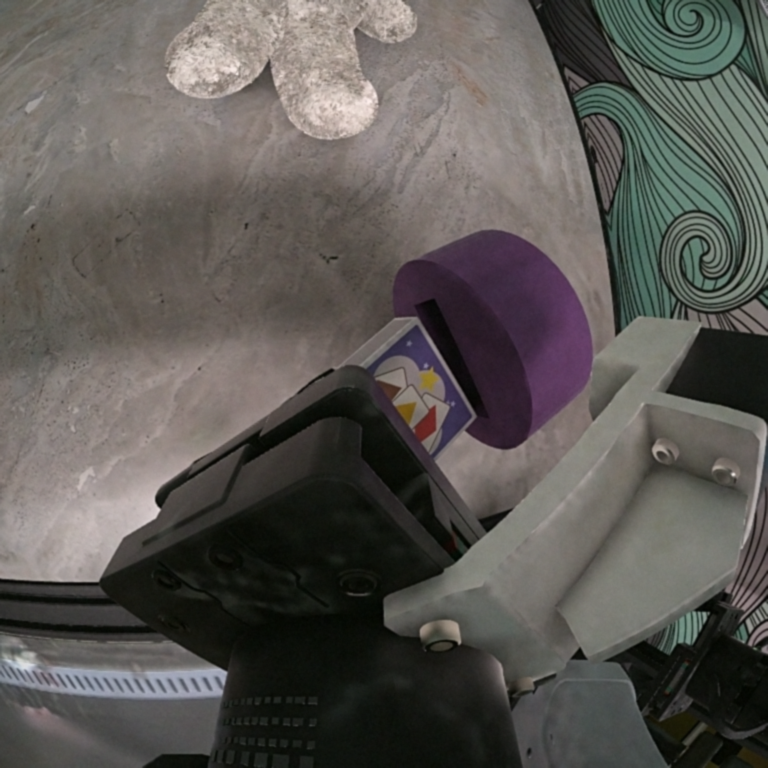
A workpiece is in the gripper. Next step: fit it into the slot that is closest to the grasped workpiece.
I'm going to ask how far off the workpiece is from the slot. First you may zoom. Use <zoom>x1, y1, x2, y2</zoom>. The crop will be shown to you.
<zoom>350, 250, 570, 470</zoom>
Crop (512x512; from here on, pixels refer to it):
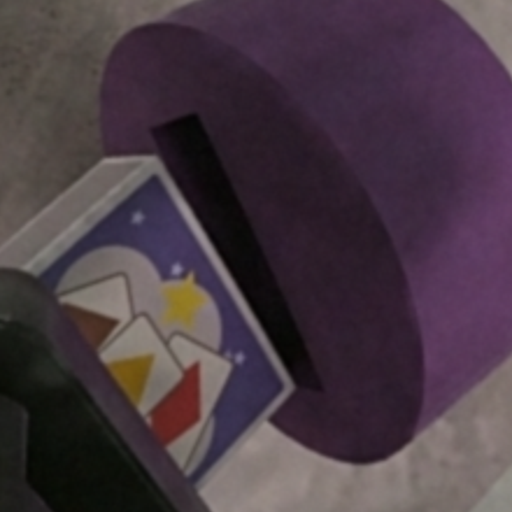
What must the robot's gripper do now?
Swing the workpiece's back end 11 deg toward the top of the picture, pivoting on its leading end. Twist it 9 deg anticlockwise, as seen from its back end. Then guide it straight in.
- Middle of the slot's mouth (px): [237, 257]
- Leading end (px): [206, 273]
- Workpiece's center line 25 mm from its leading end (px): [114, 361]
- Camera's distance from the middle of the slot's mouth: 17.0 cm
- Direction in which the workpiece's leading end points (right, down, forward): [0.71, -0.65, 0.29]
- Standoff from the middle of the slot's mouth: 0.0073 m
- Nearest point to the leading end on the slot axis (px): [207, 276]
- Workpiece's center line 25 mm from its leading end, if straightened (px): [96, 340]
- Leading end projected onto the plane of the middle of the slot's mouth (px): [235, 255]
